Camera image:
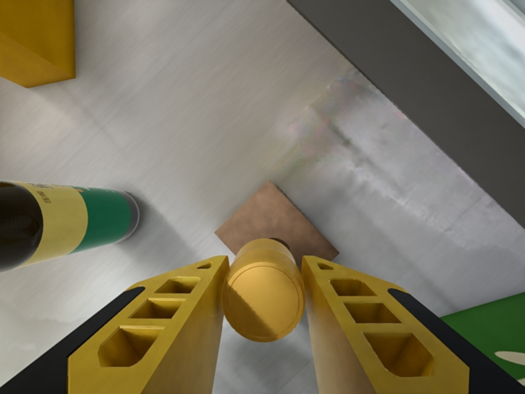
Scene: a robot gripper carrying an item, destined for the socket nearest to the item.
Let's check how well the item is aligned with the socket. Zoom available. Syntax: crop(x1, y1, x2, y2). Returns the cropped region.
crop(180, 160, 350, 330)
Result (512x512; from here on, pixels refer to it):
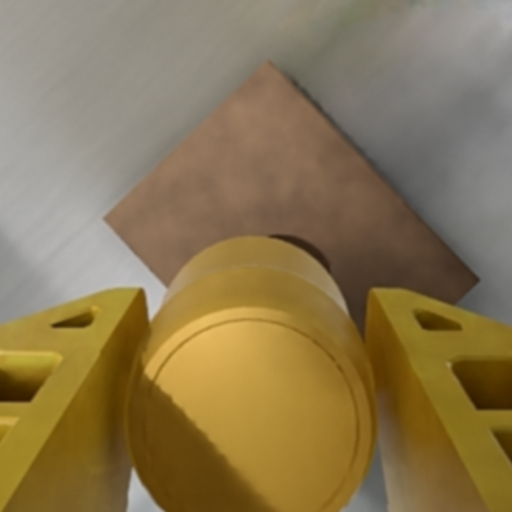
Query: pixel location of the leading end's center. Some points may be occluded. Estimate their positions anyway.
[253, 330]
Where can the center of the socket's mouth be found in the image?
[281, 290]
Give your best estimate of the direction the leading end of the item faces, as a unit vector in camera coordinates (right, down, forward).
[0.02, 0.01, 1.00]
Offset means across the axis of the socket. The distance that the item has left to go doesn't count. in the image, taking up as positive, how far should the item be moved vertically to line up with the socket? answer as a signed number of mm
-18.5 mm
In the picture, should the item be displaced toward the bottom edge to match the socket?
Yes
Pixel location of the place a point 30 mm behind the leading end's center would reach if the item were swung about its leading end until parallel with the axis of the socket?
[245, 408]
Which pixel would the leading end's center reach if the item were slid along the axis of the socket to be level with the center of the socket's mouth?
[262, 234]
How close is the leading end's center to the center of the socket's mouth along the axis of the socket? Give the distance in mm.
Hard to tell from nearly end-on: about 89 to 111 mm. A look from the side would help.
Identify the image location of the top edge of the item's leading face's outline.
[253, 235]
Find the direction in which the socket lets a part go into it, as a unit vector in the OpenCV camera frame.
[0.04, 0.02, 1.00]
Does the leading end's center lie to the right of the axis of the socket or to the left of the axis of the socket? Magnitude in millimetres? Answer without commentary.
left, 6.1 mm
